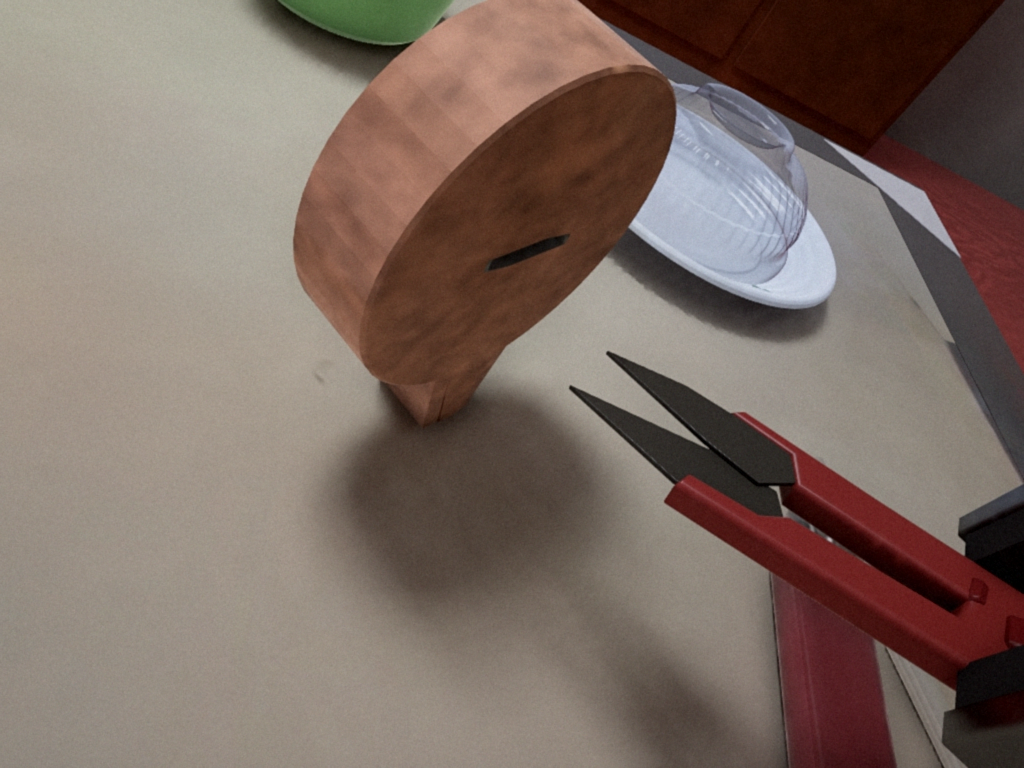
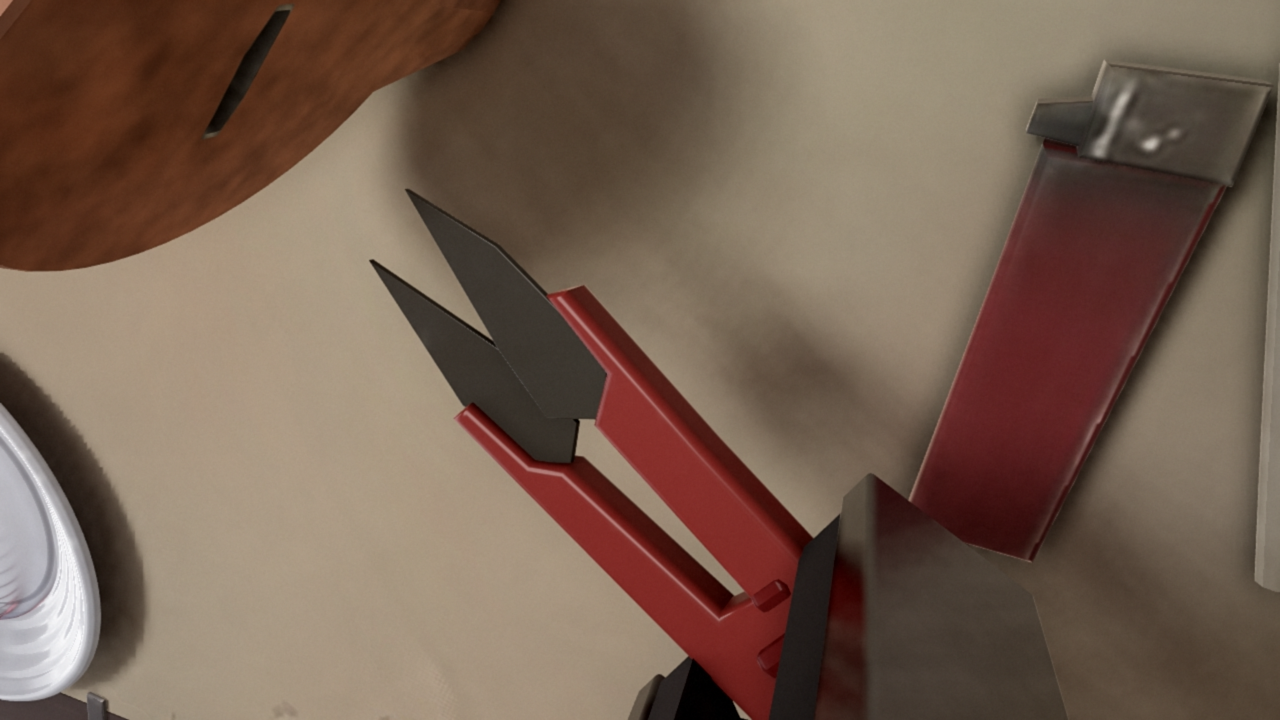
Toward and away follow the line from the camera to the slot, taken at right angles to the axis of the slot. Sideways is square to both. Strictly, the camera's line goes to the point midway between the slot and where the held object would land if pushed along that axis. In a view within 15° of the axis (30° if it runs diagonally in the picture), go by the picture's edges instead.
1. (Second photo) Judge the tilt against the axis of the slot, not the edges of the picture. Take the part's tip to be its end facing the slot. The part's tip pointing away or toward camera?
away

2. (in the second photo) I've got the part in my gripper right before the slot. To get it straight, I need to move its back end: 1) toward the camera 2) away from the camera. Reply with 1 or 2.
2

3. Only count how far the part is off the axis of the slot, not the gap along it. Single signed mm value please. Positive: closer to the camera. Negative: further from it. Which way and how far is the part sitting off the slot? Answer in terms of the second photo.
-6.3

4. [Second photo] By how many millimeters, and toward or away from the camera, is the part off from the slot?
6.3 mm away from the camera.

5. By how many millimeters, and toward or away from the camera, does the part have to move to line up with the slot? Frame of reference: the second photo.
6.3 mm toward the camera.
